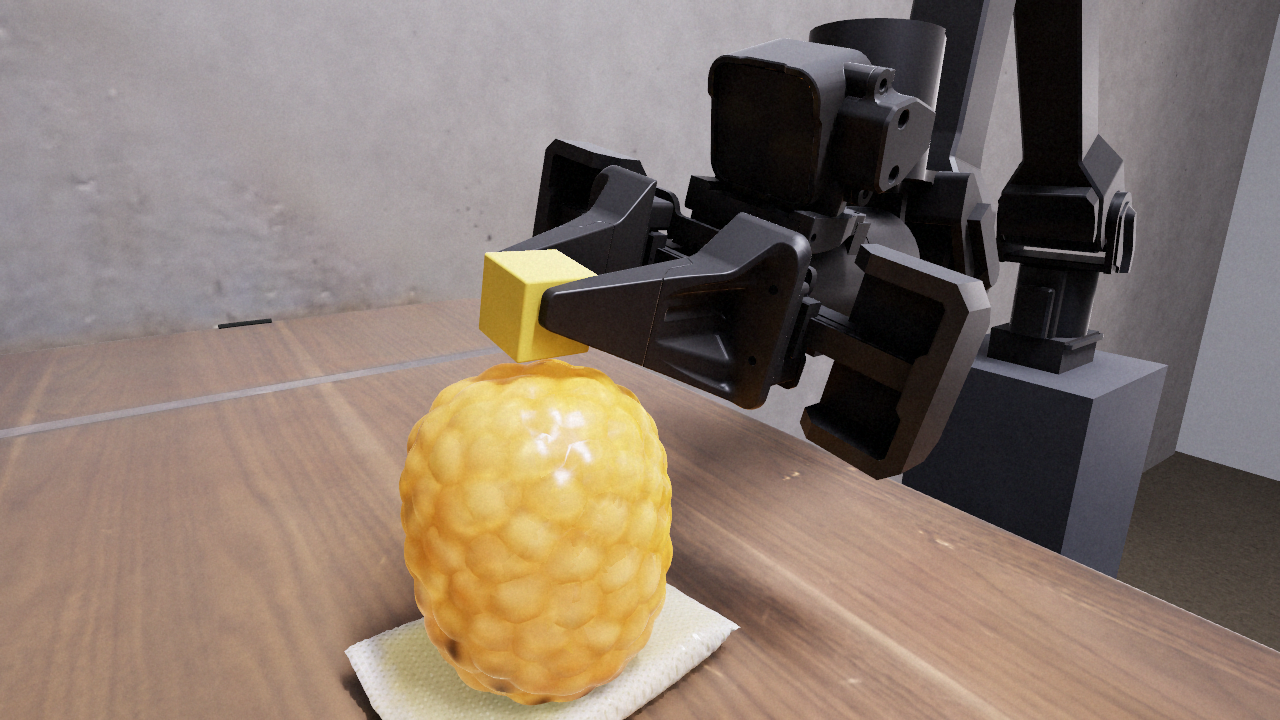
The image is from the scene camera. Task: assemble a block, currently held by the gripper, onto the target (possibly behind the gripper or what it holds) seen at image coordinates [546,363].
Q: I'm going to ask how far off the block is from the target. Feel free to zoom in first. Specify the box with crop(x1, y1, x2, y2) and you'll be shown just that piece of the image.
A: crop(440, 250, 600, 410)
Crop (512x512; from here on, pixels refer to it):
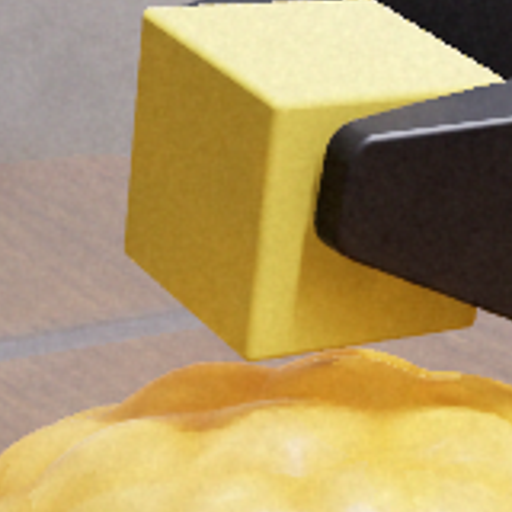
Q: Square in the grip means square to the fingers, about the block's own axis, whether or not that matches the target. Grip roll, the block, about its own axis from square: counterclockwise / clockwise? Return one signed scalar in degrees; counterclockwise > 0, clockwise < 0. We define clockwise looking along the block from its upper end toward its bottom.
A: -5
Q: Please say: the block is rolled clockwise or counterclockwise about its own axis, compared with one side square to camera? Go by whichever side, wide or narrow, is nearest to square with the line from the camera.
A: counterclockwise
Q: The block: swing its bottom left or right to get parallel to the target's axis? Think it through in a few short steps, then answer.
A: Bottom at [298, 291]
20 mm back along its center line: [321, 93]
If it were straight, that would be at [288, 82]
The difference has a component of 32.4 px right
At about 11.04 px/mm, that's 32.4 / 11.04 = 2.9 mm
Its upper end leans asin(2.9 / 20) = 8° that way, so its bottom points left
So: right
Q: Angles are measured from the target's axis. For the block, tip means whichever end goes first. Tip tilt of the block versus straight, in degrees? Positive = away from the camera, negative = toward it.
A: +9°
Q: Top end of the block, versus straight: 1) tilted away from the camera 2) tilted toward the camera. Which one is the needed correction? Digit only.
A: 1
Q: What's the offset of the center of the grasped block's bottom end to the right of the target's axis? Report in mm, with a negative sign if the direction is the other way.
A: -3.7
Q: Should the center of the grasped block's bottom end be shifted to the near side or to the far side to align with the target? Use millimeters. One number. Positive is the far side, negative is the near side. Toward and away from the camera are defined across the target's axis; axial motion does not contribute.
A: -1.3
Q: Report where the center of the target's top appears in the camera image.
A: [340, 363]
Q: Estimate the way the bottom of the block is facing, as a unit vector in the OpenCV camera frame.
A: [-0.17, 0.89, 0.42]
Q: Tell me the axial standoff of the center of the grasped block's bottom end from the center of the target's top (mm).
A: 6.9
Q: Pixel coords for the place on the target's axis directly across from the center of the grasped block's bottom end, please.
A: [337, 293]
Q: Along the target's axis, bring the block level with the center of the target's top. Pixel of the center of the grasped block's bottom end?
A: [301, 361]
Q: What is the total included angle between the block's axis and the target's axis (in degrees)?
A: 12
